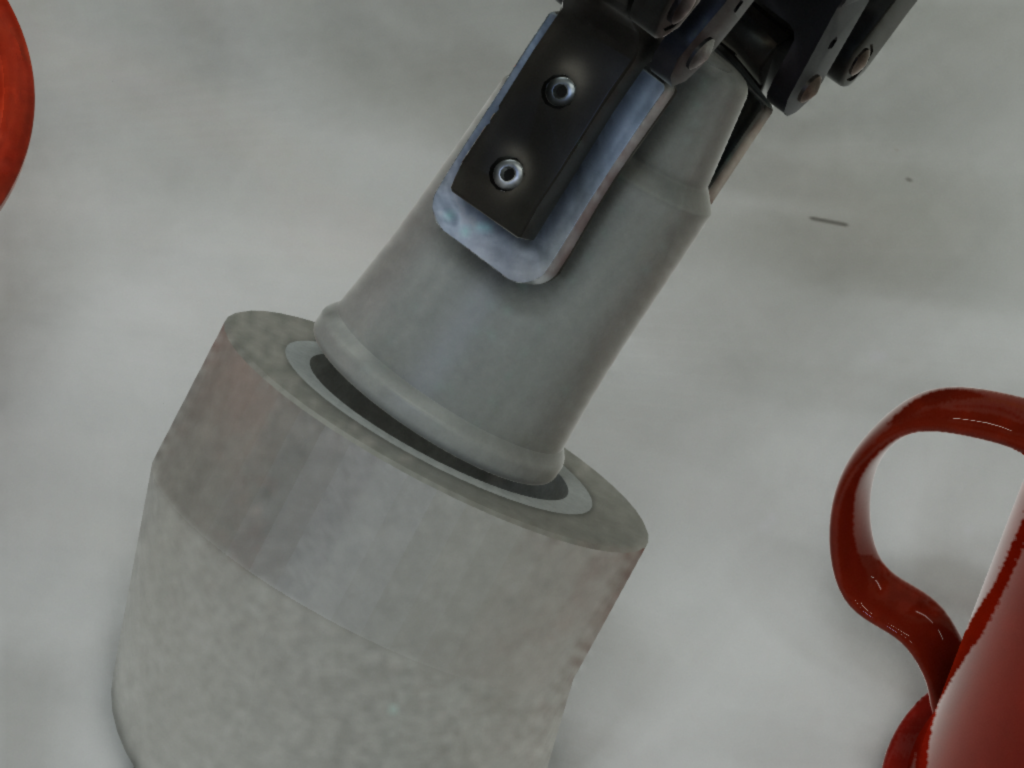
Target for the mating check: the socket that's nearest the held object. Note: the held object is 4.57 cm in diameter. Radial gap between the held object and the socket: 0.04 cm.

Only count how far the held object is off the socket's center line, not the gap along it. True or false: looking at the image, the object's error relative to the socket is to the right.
False

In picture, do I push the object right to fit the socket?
Yes

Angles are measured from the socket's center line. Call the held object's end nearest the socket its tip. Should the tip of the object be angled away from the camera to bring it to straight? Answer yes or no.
no

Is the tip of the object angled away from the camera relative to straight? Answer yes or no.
yes

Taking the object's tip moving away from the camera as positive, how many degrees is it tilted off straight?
2°

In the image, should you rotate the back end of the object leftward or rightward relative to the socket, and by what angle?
Leftward, 6°

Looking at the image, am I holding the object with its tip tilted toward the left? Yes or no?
Yes
